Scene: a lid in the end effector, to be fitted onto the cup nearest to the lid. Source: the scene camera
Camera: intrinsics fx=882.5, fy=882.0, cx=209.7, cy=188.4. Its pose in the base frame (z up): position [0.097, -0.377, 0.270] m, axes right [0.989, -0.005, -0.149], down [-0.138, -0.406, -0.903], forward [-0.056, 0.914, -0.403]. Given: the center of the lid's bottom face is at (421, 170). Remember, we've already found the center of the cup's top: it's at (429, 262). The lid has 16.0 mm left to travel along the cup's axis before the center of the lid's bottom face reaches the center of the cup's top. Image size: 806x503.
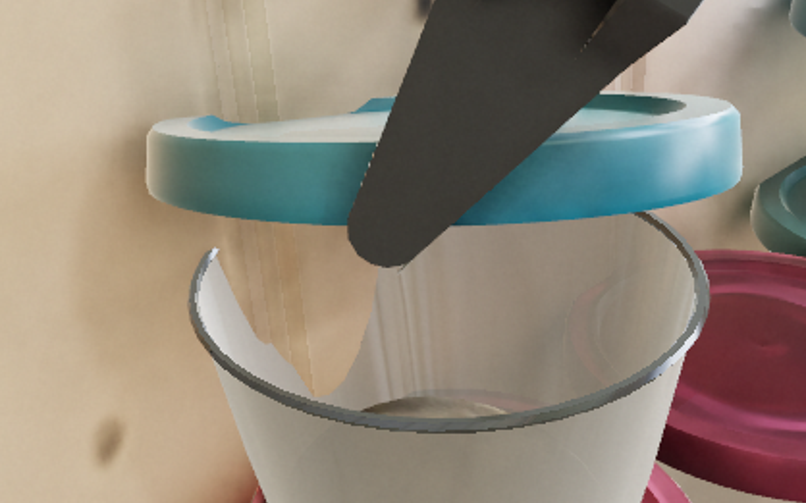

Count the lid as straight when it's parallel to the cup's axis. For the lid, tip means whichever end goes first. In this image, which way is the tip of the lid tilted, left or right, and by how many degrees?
Left, 2.0 degrees
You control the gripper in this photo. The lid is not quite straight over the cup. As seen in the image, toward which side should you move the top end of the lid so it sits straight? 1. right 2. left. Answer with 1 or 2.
2
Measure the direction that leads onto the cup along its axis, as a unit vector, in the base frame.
[0.00, 0.00, -1.00]
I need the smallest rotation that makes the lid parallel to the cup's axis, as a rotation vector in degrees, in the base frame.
[15, -5, 0]
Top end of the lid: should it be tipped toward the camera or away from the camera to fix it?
toward
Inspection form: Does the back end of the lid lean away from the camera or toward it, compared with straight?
The back end leans 15.8° away from the camera.
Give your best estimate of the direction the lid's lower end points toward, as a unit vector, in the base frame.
[-0.09, -0.26, -0.96]
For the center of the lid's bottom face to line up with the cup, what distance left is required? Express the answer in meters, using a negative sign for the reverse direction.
0.000
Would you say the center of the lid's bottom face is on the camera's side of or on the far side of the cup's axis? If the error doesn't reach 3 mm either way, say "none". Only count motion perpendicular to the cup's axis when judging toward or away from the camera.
none
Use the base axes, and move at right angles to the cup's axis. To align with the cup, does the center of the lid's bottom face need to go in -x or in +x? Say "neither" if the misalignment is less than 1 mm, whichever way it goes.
neither
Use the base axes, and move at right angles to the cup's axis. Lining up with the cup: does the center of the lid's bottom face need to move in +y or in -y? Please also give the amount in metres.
0.000 m
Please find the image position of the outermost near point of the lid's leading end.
(428, 227)
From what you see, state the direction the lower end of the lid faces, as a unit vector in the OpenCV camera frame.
[0.06, 0.99, 0.16]
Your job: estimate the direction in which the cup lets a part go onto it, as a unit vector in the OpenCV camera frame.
[0.15, 0.90, 0.40]
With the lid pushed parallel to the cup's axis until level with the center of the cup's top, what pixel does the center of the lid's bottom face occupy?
(427, 264)
